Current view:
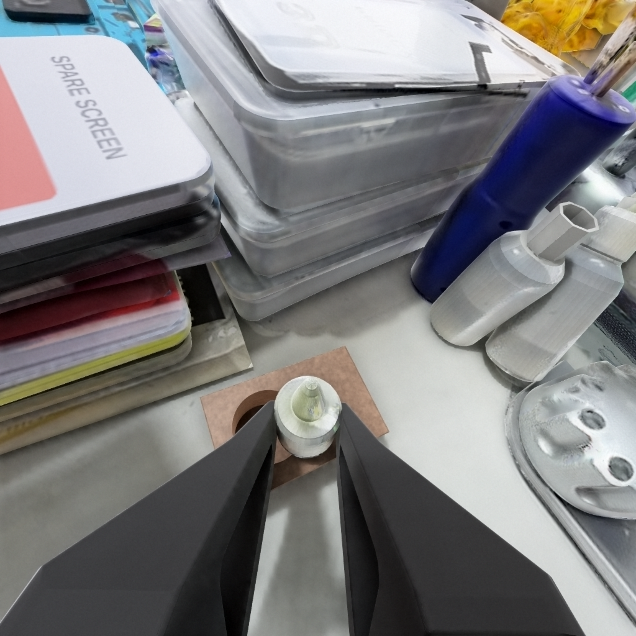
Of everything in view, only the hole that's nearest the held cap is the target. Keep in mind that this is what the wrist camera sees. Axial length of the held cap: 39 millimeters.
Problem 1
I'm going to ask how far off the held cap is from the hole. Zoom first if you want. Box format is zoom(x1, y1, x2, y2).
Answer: zoom(210, 310, 420, 520)
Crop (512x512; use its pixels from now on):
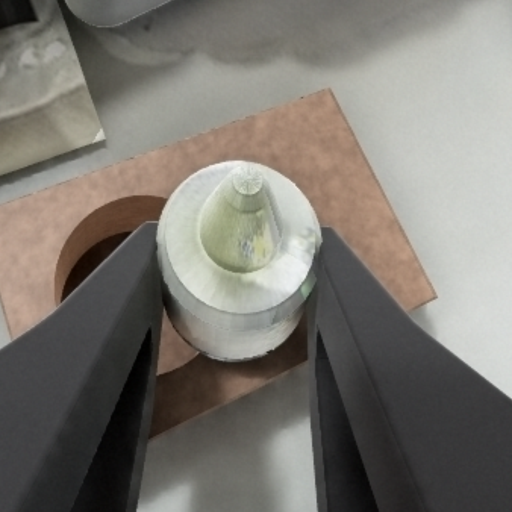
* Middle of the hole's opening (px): [142, 281]
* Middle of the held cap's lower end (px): [233, 284]
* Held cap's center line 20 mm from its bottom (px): [236, 237]
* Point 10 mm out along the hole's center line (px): [146, 267]
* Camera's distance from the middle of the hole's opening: 13.0 cm

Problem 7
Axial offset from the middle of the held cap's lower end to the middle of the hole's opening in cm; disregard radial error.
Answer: Unclear when looking along the axis: probably 0.00 to 1.20 cm. A side view would settle it.
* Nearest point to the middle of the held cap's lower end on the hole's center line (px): [145, 271]
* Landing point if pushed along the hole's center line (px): [226, 292]

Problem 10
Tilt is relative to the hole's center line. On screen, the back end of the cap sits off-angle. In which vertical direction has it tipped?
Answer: Up

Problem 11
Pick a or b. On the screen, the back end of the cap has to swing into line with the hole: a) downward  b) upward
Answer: a

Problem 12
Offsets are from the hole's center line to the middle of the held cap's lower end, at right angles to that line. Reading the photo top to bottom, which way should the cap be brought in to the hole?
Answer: Toward the top

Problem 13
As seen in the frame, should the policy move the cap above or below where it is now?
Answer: Above
